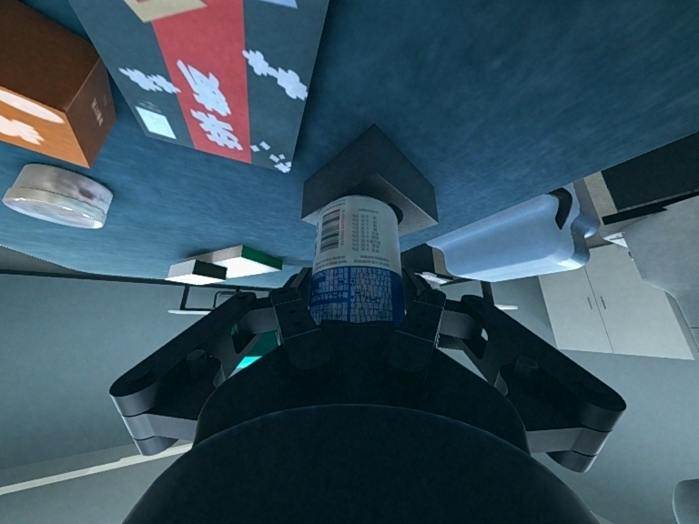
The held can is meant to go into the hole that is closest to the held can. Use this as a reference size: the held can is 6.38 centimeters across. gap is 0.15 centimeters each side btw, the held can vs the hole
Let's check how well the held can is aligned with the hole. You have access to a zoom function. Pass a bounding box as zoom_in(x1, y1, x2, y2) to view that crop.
zoom_in(240, 80, 510, 350)
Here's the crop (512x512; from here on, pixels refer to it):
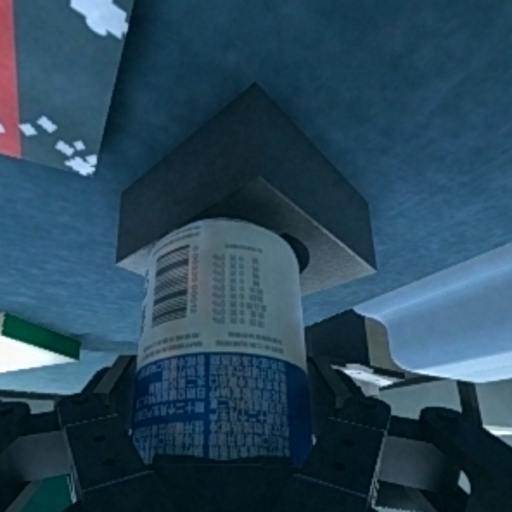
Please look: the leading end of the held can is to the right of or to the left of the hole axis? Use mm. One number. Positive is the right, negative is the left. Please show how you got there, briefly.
Leading end at [221, 254], hole at [242, 265]
Gap along the axis ≈ 10.6 mm
Pushed straight in, it lands at [221, 233]
Its miss has a component of 20.8 px to the left
Scale that way ≈ 2.09 px/mm
Offset = 20.8 / 2.09 = 10.0 mm
So: -10.0
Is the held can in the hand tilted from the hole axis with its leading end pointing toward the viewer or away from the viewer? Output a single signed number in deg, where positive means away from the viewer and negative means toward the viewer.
6
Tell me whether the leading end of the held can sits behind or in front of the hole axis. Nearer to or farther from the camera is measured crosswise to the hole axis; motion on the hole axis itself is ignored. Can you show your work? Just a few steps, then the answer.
Leading end at [221, 254], hole at [242, 265]
Gap along the axis ≈ 10.6 mm
Pushed straight in, it lands at [221, 233]
Its miss has a component of 31.9 px toward the viewer
Scale that way ≈ 1.08 px/mm
Offset = 31.9 / 1.08 = 29.5 mm
So: In front
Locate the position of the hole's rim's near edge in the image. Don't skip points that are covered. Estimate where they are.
[244, 227]
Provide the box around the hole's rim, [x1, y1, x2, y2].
[177, 227, 309, 292]
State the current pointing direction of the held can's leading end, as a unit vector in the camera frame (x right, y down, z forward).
[0.02, -0.93, 0.38]
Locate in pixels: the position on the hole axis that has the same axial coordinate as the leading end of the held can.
[243, 283]
